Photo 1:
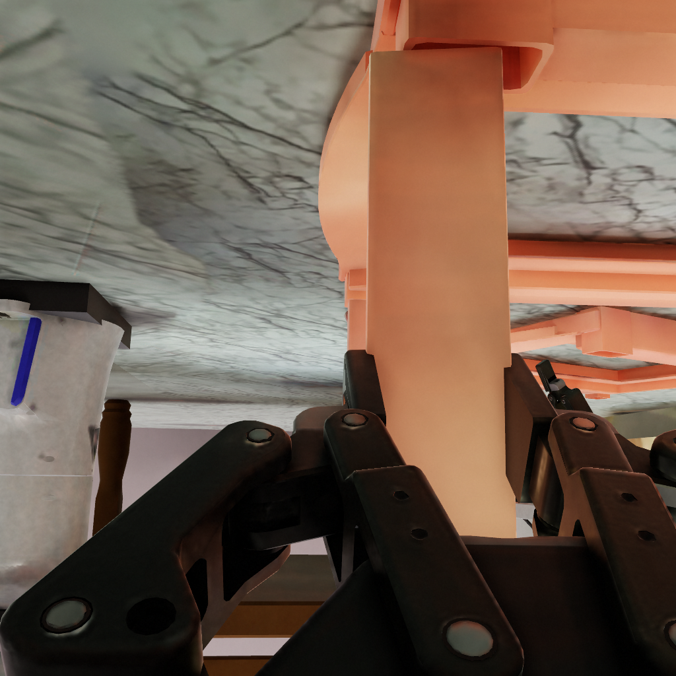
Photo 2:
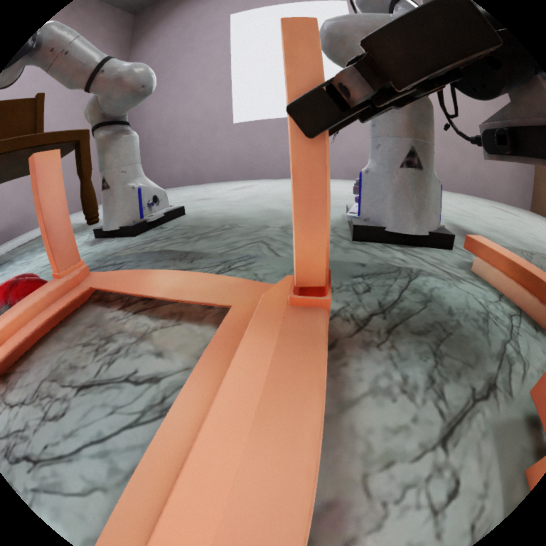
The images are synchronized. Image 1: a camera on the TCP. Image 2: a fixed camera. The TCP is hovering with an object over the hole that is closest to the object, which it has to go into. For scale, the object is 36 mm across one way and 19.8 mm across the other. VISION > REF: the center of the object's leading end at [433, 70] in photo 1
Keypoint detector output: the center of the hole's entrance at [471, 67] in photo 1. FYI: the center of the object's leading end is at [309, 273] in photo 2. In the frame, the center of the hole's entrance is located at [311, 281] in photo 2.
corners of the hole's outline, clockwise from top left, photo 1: [412, 41], [548, 47], [523, 90], [401, 85]
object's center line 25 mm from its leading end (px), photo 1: [434, 152]
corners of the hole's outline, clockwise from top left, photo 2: [298, 267], [327, 269], [328, 297], [291, 295]
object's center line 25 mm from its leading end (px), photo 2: [309, 236]
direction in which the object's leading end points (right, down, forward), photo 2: [0.06, 0.90, 0.43]
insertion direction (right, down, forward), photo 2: [0.04, 0.90, 0.43]
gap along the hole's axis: 0.2 mm
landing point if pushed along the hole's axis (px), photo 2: [309, 273]
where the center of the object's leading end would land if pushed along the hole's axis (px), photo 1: [433, 69]
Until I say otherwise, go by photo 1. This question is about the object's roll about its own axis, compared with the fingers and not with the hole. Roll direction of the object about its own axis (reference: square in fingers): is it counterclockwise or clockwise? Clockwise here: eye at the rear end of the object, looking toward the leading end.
counterclockwise
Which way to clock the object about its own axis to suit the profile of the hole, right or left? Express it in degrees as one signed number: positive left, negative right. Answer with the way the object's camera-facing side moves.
-8
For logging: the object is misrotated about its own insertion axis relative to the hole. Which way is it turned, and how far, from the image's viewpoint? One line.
counterclockwise 8 degrees
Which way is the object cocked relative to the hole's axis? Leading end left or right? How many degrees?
0°
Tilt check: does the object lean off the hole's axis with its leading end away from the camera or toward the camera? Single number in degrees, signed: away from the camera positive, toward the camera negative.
-1
